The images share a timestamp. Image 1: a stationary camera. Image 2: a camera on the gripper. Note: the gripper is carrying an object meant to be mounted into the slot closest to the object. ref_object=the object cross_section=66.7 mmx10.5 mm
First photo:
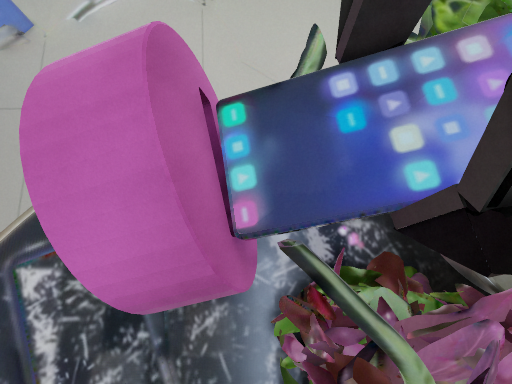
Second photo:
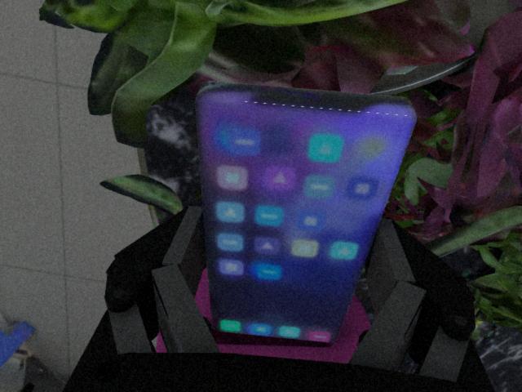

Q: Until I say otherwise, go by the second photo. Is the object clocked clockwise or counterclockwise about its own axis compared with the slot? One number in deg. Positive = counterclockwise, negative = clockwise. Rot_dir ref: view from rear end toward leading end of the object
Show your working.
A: Across its leading end, its midline runs from (214, 323) to (334, 335)
Matched to the slot, that would run from (213, 325) to (334, 332)
So it's rolled about 2° clockwise
So: -2
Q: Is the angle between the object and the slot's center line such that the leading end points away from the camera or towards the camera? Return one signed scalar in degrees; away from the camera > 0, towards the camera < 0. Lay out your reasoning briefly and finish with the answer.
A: If it were straight, the object would be seen about 31° from end-on
It's seen about 29° from end-on
Its rear end leans 31 - 29 = 2° towards the camera, so its leading end points away from the camera
So: 2
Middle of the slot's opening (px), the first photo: (219, 160)
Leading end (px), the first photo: (226, 168)
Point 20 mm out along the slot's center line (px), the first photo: (260, 148)
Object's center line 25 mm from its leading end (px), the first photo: (280, 155)
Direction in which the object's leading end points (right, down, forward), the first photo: [-0.96, 0.22, 0.19]
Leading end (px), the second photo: (274, 329)
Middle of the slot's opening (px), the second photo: (265, 331)
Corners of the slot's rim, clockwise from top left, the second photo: (201, 317), (330, 320), (333, 347), (196, 343)
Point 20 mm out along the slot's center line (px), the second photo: (264, 310)
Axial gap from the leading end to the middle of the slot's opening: 2.6 mm
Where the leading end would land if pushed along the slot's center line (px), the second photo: (273, 331)
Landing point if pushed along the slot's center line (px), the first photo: (221, 170)
